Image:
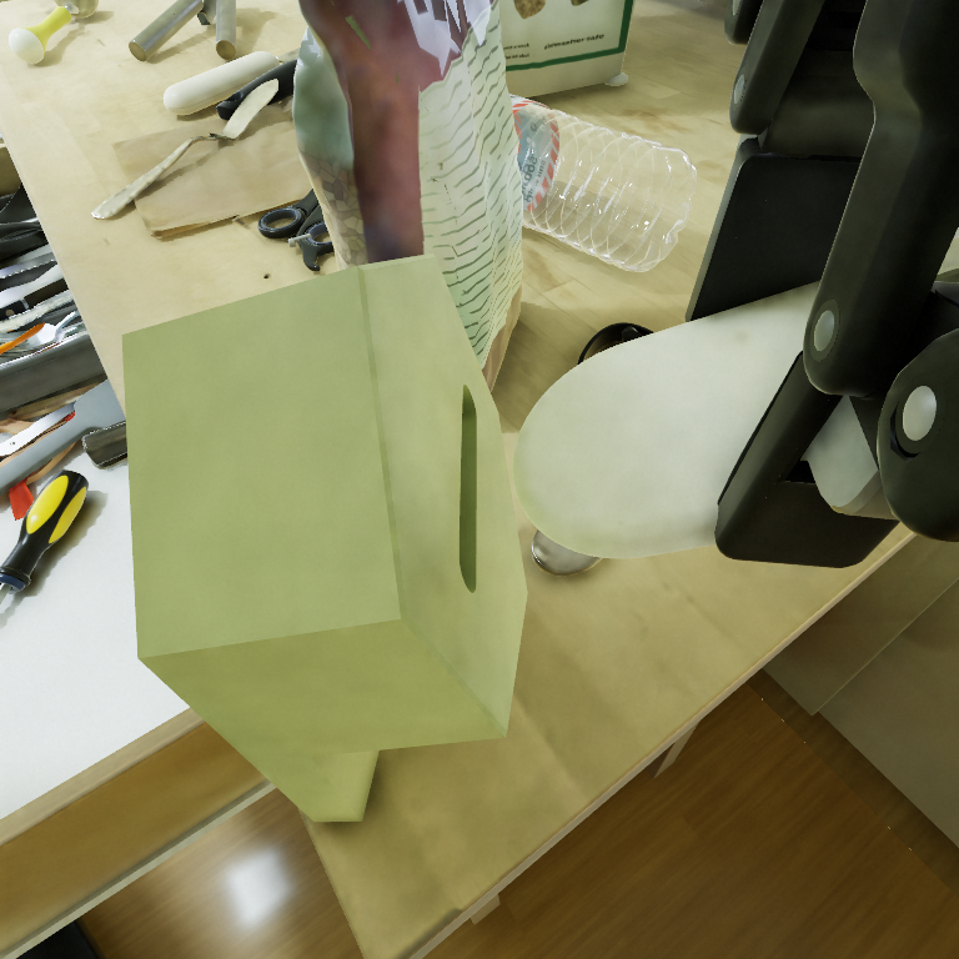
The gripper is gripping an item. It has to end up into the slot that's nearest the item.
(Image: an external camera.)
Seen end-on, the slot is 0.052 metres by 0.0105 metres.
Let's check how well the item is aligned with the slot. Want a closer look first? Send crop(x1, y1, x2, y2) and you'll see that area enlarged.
crop(450, 190, 880, 620)
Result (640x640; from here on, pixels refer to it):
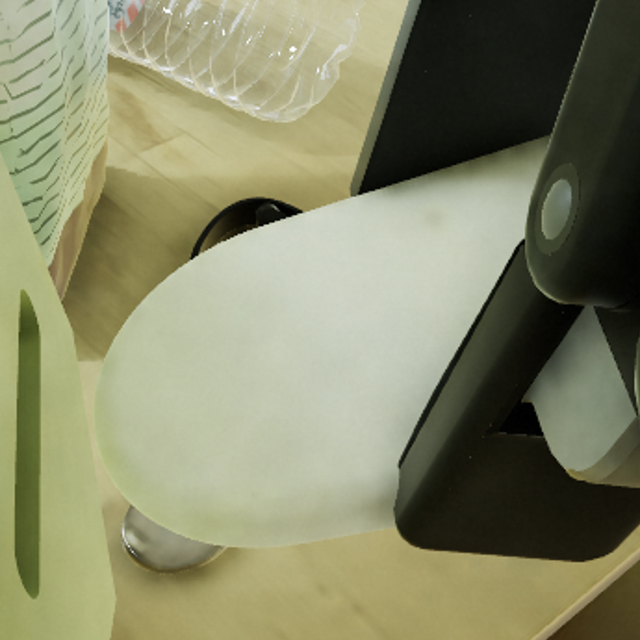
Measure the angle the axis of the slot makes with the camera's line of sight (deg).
76
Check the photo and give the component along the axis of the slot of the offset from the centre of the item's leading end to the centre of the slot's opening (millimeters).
10
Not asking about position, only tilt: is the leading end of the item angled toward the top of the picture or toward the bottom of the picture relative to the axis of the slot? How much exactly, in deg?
3 degrees down
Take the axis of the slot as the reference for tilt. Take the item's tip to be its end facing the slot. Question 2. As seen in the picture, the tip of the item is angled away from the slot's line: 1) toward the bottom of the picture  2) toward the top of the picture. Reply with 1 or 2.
1
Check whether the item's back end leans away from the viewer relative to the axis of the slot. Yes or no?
no
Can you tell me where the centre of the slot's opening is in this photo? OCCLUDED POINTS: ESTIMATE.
[28, 427]
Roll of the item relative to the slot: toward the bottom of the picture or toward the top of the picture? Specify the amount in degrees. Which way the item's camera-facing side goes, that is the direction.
1 degree up
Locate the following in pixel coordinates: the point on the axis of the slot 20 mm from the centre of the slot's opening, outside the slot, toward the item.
[170, 399]
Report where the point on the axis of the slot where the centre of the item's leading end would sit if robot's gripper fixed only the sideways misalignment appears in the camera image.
[96, 414]
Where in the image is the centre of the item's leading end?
[97, 413]
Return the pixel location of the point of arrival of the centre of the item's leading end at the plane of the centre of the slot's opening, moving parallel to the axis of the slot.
[30, 427]
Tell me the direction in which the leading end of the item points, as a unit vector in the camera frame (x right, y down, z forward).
[-0.87, 0.23, 0.44]
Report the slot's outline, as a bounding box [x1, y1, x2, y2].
[14, 288, 40, 596]
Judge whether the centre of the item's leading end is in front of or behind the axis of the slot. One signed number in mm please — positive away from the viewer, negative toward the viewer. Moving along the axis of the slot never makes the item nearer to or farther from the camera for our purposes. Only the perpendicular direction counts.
+1
